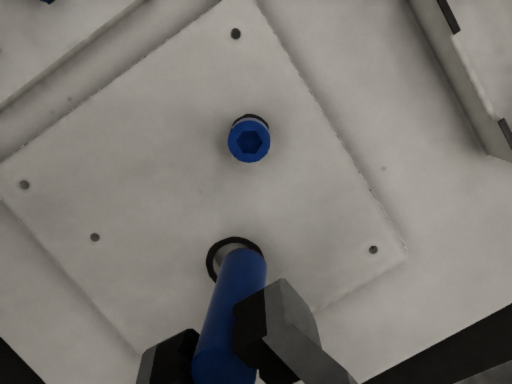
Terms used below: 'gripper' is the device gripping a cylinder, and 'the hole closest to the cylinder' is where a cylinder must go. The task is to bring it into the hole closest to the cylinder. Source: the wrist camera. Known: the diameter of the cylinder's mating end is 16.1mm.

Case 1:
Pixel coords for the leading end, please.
[244, 267]

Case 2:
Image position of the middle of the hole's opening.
[235, 264]

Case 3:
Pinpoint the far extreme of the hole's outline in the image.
[234, 284]

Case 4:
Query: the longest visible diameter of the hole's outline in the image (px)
46

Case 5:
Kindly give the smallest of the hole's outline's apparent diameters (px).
41

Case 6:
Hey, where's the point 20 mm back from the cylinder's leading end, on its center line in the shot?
[237, 300]

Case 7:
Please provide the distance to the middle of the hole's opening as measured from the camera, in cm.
15.9 cm

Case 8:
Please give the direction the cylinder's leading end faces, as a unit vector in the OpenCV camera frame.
[0.08, -0.34, 0.94]

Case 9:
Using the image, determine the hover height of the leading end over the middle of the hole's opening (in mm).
9.1

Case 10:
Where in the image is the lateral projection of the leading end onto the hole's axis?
[234, 275]

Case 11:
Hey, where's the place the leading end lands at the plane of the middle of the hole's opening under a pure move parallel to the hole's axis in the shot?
[245, 256]

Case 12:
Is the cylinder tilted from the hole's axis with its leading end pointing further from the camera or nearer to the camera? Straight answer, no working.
nearer

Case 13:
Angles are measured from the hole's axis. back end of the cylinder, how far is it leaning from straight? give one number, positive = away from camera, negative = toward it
+4.1°

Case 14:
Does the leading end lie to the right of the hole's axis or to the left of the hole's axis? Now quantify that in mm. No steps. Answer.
3.2 mm right

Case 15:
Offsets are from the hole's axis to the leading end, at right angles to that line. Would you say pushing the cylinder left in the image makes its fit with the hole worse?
No

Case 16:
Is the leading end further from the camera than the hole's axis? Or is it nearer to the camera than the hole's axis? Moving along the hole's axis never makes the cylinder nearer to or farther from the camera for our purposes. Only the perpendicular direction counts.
nearer

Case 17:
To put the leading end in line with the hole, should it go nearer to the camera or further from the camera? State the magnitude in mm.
3.4 mm further

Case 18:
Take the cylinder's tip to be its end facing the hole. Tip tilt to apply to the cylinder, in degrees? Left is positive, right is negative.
+4.7°

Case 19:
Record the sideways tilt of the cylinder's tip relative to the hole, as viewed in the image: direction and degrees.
Right, 4.7°
